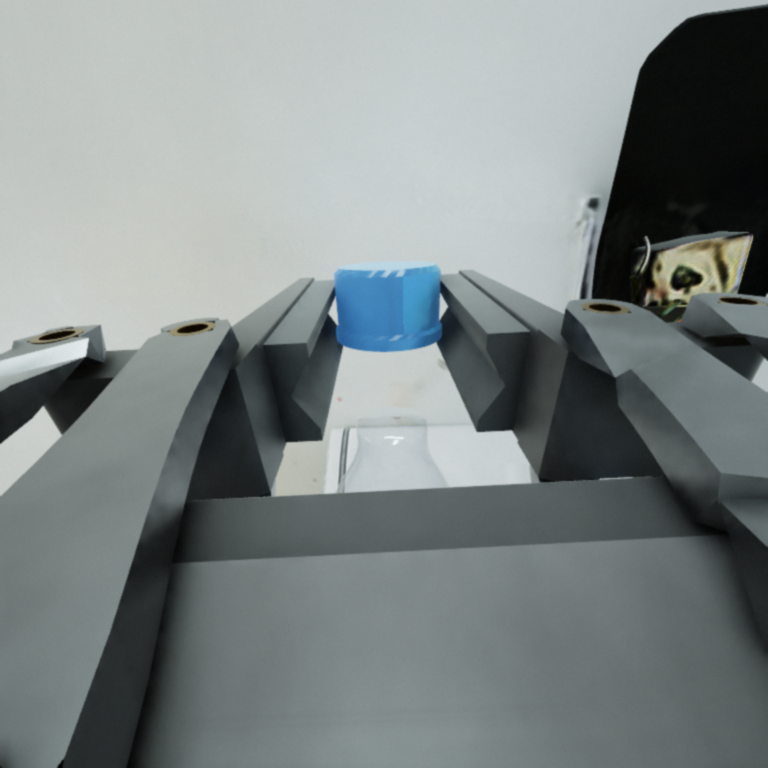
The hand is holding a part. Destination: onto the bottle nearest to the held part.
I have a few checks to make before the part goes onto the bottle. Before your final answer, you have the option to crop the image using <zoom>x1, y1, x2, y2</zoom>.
<zoom>220, 230, 530, 540</zoom>
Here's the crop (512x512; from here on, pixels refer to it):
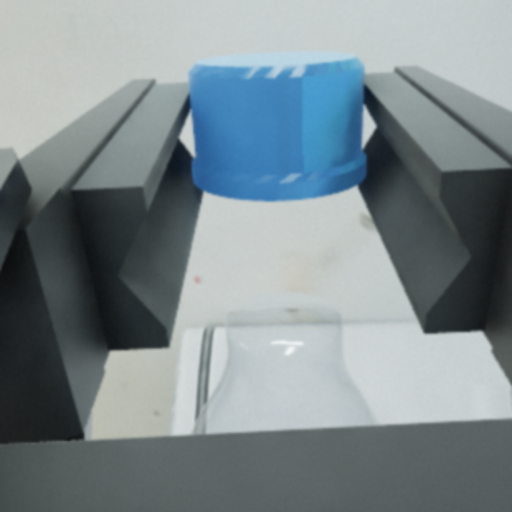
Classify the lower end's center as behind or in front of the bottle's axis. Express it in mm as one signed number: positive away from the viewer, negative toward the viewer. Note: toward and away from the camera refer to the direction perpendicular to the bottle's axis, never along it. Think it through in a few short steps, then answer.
Lower end at (279, 173), bottle at (283, 319)
Gap along the axis ≈ 33.9 mm
Pushed straight on, it lands at (284, 325)
Its miss has a component of 5.8 px toward the viewer
Scale that way ≈ 2.43 px/mm
Offset = 5.8 / 2.43 = 2.4 mm
=> -2.4
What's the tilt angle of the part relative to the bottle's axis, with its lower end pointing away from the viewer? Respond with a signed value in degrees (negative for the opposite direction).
0
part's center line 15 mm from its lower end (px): (276, 92)
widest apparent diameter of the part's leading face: 173 px
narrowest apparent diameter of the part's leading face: 49 px
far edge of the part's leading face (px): (278, 152)
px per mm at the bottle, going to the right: 4.5
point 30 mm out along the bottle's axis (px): (279, 189)
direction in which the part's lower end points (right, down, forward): [0.04, 0.91, 0.41]
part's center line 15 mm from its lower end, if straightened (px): (276, 92)
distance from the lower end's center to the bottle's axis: 2.4 mm
